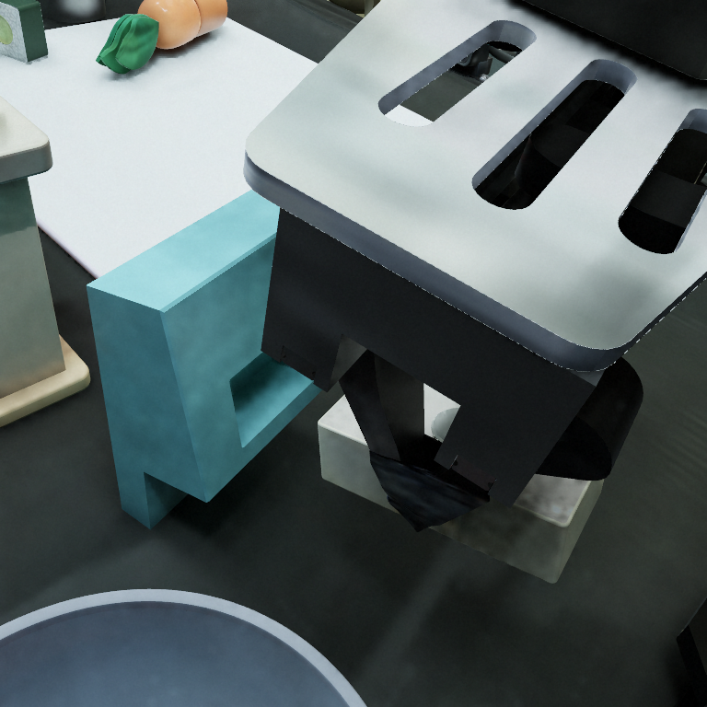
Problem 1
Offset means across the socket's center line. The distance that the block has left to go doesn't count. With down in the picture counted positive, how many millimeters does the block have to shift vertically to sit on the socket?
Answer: -2.8 mm
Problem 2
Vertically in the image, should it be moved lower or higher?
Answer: Higher
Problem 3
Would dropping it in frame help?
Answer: No
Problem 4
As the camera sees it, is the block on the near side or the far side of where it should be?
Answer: the near side
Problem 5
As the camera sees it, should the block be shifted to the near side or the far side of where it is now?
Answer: the far side
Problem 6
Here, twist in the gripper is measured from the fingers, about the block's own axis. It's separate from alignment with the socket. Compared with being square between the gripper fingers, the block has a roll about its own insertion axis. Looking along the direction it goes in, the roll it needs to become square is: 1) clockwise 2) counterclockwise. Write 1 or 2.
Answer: 2
